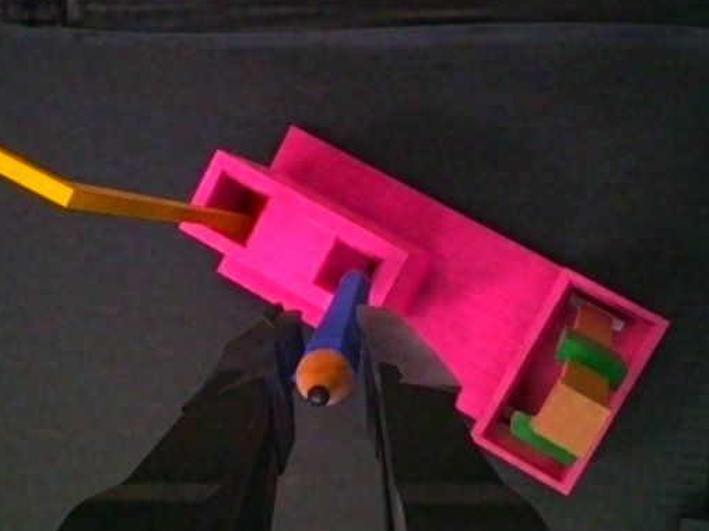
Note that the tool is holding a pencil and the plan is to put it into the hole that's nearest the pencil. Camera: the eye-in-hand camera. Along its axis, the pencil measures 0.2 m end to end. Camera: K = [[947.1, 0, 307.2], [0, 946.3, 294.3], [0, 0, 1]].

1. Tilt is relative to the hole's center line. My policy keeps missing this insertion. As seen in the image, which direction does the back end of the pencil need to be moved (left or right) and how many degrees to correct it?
Left, 9.4 degrees

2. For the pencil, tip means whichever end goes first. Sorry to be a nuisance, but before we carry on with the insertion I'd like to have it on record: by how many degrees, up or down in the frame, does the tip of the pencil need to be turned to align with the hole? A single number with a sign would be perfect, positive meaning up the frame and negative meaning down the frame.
-4.4°

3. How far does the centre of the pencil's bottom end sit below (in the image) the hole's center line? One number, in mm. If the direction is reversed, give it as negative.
4.0

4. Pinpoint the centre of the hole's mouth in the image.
[347, 271]

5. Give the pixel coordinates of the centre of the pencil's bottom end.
[355, 282]

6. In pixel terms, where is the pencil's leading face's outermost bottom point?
[355, 297]

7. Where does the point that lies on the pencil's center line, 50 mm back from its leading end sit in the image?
[351, 297]

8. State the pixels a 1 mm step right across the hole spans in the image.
2.7

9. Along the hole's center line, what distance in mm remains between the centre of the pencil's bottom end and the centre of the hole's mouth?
Can't tell exactly from nearly end-on: probably 0 to 23 mm. A side view would settle it.

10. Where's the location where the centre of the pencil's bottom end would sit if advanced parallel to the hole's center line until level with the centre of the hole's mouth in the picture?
[358, 282]

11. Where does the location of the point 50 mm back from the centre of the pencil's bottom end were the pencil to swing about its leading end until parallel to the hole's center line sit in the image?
[324, 285]

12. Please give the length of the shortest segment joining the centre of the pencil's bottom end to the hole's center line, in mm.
5.7 mm
